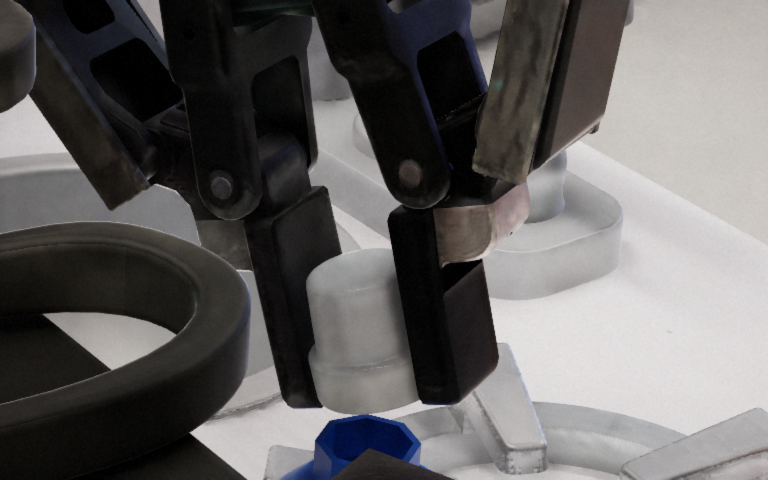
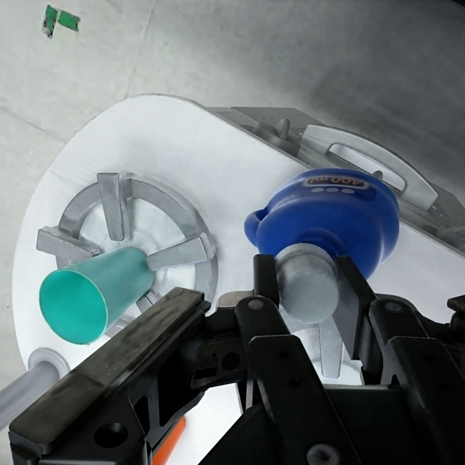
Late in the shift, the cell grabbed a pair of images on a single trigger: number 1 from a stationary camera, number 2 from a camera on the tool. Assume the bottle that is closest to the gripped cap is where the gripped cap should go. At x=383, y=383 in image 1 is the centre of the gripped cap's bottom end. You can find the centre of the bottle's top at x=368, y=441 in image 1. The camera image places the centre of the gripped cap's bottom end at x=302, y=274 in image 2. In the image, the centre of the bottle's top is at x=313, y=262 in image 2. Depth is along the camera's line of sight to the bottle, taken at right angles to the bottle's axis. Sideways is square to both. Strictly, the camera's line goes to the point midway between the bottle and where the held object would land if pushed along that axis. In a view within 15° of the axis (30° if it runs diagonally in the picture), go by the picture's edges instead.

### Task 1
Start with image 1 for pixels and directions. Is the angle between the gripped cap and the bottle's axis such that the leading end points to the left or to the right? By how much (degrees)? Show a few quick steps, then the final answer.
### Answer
Leading end at x=383, y=383
20 mm back along its center line: x=361, y=286
If it were straight, that would be at x=390, y=289
The difference has a component of 29.4 px to the left
At about 5.5 px/mm, that's 29.4 / 5.5 = 5.3 mm
Its back end leans asin(5.3 / 20) = 15° that way, so its leading end points to the right
Answer: 15° right
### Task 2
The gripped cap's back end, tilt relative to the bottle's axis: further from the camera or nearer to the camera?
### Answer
further
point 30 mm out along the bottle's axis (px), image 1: x=377, y=301
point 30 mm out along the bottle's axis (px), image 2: x=300, y=290
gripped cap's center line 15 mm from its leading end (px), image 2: x=307, y=288
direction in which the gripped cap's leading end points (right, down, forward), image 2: [0.04, -0.24, 0.97]
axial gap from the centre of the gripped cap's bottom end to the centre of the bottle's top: 12.9 mm
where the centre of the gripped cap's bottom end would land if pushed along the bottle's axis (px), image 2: x=307, y=263
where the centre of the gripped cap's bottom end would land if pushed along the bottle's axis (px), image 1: x=379, y=442
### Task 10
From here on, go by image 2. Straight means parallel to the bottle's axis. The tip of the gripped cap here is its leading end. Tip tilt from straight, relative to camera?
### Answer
8° away from the camera.
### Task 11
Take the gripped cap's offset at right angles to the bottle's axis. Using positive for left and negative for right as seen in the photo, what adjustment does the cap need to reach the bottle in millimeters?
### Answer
-1.8 mm
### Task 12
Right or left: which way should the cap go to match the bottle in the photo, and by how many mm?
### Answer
Right, 1.8 mm
